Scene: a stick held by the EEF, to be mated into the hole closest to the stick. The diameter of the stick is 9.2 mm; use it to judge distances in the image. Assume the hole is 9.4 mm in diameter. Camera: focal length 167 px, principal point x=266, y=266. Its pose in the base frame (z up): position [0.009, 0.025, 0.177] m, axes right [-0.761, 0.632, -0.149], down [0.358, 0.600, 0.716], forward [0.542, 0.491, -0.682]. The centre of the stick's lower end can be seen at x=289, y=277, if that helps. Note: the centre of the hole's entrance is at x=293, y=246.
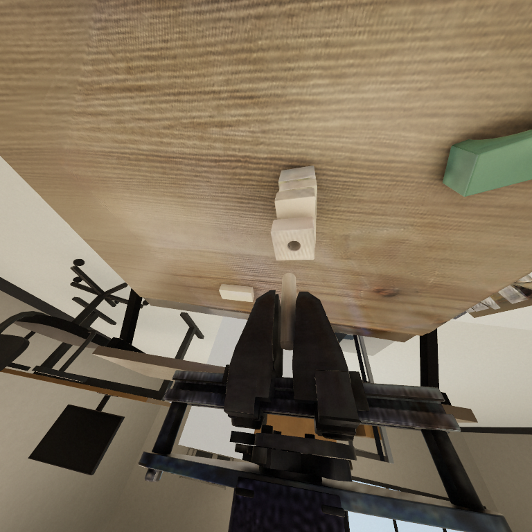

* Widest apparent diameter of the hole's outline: 13 px
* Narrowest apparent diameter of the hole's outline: 10 px
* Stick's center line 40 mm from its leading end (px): x=288, y=330
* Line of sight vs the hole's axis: 39°
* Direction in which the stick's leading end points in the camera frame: [0.11, -0.63, 0.77]
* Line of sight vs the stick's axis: 43°
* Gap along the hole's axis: 24 mm
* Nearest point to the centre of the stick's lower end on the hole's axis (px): x=292, y=269
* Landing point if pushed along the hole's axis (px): x=290, y=254
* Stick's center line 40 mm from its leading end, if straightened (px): x=284, y=334
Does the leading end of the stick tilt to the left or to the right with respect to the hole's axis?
Left
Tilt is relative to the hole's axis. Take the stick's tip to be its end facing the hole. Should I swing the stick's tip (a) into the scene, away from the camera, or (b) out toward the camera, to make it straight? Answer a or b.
b
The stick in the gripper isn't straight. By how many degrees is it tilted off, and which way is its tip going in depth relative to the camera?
7°, tip away from the camera
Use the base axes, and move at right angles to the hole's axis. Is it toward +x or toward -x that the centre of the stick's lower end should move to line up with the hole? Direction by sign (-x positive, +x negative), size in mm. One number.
7
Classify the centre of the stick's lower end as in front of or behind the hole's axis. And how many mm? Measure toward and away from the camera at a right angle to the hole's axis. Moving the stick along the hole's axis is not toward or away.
Behind, 9 mm
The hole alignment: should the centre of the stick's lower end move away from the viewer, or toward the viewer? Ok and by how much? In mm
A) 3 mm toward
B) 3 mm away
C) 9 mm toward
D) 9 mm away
C
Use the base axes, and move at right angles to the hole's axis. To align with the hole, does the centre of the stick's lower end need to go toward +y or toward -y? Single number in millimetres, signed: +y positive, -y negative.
-6
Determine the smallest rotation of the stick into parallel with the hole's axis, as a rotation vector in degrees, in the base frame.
[-4, 6, 0]
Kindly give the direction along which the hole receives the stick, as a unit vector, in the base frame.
[0.00, 0.00, -1.00]
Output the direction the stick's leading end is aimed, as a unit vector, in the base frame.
[0.11, 0.07, -0.99]
